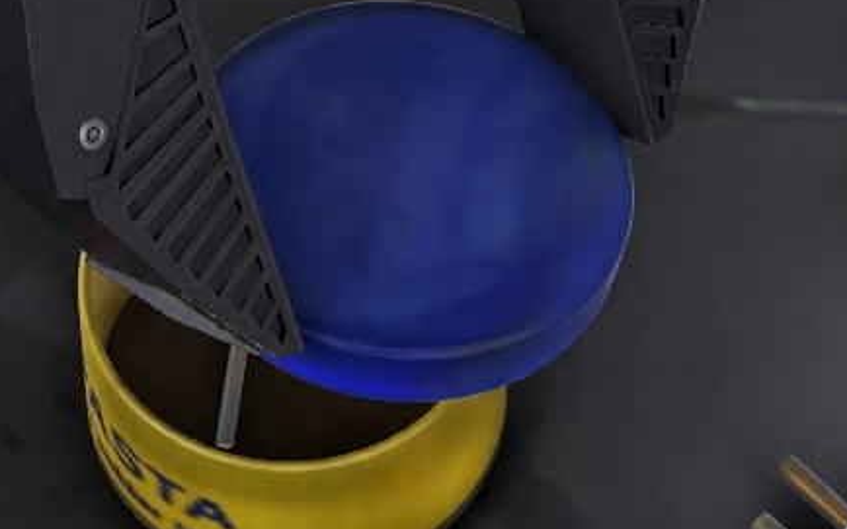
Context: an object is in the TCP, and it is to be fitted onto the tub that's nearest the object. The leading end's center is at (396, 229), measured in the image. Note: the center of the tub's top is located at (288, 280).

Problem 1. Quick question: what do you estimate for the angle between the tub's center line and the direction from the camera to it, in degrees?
29°

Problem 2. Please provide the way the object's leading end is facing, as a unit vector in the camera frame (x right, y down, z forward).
[-0.05, 0.60, 0.80]

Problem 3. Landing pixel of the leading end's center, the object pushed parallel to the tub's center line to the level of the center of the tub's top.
(395, 275)

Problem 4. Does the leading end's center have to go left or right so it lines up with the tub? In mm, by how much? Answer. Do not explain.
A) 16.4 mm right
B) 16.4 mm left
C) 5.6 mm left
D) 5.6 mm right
B

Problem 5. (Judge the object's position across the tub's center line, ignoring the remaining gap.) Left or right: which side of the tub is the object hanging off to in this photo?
right

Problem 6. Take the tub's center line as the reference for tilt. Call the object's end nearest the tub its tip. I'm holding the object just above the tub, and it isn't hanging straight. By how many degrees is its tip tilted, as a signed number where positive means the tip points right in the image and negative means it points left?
-4°

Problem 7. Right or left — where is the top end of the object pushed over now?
It is pushed over to the right.

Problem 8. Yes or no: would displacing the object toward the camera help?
Yes

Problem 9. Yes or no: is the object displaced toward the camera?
No

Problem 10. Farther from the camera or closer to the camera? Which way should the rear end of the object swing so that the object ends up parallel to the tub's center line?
Closer
